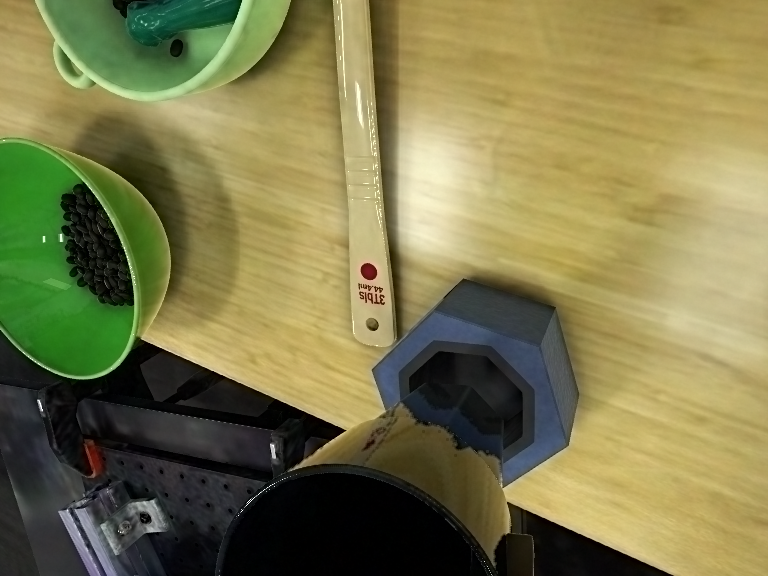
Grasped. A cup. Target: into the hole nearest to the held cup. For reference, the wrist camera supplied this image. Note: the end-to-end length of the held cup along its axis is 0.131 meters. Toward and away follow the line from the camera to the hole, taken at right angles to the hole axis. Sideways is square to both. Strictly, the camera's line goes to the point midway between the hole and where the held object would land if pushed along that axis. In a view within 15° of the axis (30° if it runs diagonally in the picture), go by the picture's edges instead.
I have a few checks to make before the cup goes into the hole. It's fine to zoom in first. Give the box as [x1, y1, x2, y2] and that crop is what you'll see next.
[290, 186, 680, 576]
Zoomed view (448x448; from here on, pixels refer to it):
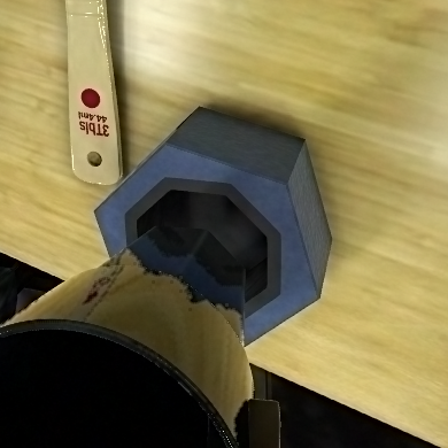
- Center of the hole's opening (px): (199, 253)
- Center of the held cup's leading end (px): (181, 288)
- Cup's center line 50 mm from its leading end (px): (153, 340)
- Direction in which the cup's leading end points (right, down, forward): [0.29, -0.08, 0.95]
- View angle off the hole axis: 34.1°
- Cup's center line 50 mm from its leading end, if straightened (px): (136, 369)
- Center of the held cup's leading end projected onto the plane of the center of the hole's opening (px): (201, 252)
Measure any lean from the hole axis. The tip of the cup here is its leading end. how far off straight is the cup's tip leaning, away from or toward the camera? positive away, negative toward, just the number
+15.4°
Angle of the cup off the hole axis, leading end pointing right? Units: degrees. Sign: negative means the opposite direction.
-0.4
